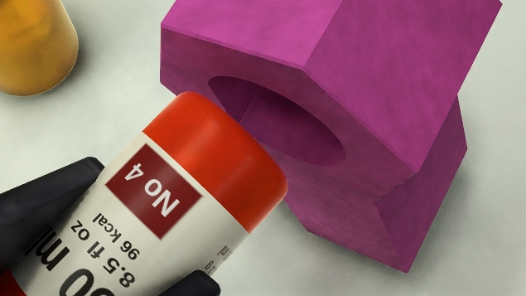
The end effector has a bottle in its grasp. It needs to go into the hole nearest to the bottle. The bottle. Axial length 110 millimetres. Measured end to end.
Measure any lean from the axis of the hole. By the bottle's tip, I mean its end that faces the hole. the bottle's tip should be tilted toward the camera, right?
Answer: no

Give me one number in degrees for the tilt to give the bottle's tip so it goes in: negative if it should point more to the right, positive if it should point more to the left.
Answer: +13°

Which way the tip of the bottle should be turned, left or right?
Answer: It should be turned to the left.

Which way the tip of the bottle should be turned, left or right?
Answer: It should be turned to the left.

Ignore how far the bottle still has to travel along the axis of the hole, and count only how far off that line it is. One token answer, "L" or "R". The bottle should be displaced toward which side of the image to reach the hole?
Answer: R

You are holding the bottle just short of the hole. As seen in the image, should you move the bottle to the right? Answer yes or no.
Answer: Yes

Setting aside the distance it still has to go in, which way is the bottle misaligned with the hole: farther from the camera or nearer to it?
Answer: Nearer

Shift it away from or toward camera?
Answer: Away

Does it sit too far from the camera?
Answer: No.
